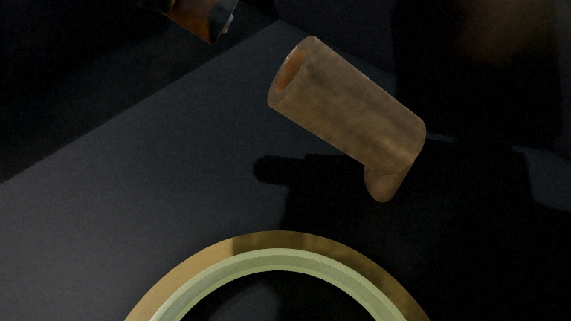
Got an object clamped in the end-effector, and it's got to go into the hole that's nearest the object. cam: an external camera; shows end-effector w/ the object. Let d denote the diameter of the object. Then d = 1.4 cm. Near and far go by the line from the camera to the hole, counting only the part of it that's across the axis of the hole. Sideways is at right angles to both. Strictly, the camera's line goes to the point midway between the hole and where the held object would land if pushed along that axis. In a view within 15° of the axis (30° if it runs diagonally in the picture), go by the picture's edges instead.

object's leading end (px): [229, 25]
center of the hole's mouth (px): [289, 71]
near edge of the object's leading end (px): [230, 26]
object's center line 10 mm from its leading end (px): [196, 3]
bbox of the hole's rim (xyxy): [275, 49, 305, 92]
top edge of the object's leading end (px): [242, 2]
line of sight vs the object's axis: 88°
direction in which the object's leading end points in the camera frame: [0.82, 0.44, 0.36]
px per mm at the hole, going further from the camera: 0.9
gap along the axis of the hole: 22 mm
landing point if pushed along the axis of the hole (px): [292, 69]
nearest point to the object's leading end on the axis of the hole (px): [227, 28]
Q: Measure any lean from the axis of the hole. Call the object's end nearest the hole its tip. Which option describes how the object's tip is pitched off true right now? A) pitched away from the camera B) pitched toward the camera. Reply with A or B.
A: B
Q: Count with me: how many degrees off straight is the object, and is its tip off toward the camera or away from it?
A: 2 degrees, toward the camera.
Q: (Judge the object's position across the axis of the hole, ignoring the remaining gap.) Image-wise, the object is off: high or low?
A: High
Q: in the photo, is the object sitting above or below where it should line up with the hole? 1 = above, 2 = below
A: 1
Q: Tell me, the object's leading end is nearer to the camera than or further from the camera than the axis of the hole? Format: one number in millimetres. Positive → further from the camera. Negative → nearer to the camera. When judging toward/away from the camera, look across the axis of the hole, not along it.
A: -2
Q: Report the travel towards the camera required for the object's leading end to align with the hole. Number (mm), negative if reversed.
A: -2
